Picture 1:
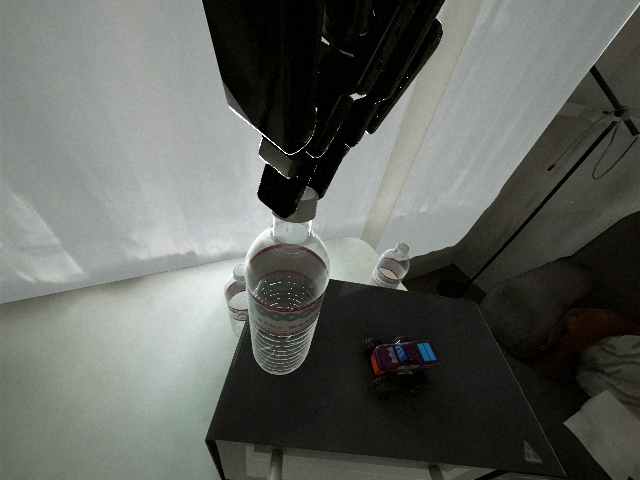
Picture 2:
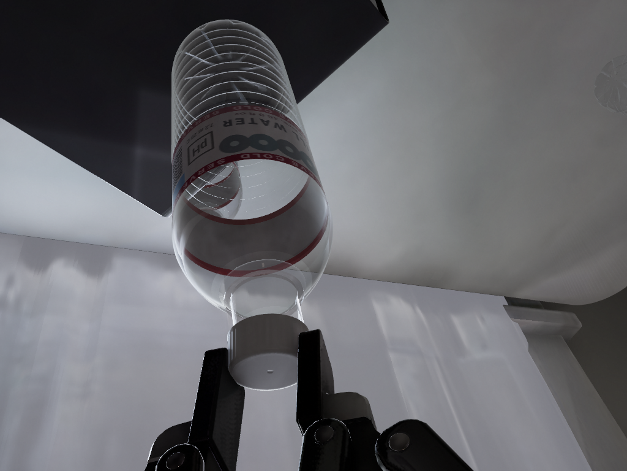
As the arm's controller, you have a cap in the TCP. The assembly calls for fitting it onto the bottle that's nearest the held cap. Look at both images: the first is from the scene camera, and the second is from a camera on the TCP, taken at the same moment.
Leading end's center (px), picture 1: [293, 211]
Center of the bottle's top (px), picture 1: [291, 231]
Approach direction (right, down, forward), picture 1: [-0.16, 0.73, 0.66]
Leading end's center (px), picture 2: [268, 337]
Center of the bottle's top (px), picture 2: [264, 300]
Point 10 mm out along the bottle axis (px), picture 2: [268, 322]
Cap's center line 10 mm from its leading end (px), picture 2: [269, 363]
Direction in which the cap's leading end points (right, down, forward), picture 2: [-0.10, -0.73, 0.67]
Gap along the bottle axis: 16 mm
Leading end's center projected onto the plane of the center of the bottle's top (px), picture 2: [263, 302]
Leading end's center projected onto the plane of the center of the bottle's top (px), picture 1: [291, 230]

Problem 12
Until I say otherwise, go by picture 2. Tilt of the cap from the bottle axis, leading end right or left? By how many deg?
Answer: 5° right

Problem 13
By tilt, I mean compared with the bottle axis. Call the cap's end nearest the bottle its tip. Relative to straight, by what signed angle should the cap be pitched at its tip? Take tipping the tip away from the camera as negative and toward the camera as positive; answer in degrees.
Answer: -4°

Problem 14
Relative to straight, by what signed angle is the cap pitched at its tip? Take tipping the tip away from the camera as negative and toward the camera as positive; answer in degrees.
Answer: +4°

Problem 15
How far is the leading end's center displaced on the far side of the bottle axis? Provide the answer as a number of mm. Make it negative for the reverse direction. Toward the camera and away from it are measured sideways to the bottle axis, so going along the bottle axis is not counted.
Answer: 1
